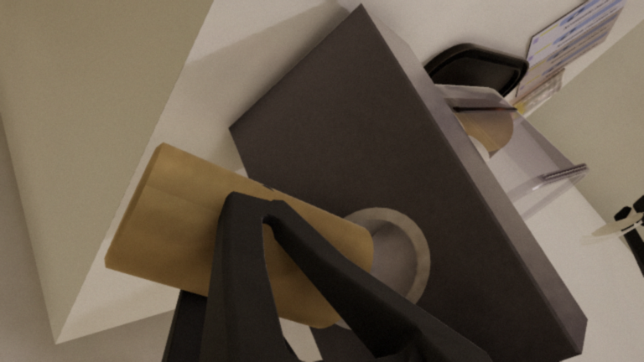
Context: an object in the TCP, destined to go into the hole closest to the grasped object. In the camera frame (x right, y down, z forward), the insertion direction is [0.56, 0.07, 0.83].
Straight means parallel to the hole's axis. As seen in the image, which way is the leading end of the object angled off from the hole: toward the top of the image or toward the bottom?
bottom

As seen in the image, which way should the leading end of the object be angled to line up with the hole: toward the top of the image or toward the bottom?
top

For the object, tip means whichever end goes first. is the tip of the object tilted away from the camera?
no

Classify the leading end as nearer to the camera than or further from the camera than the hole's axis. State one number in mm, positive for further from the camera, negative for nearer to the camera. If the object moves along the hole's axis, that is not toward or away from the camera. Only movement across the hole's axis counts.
+1

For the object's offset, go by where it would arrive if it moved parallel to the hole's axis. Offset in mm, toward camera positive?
-1 mm
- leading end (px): [338, 277]
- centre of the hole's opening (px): [365, 269]
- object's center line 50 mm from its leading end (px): [202, 228]
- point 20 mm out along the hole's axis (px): [337, 275]
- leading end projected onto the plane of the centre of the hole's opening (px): [364, 271]
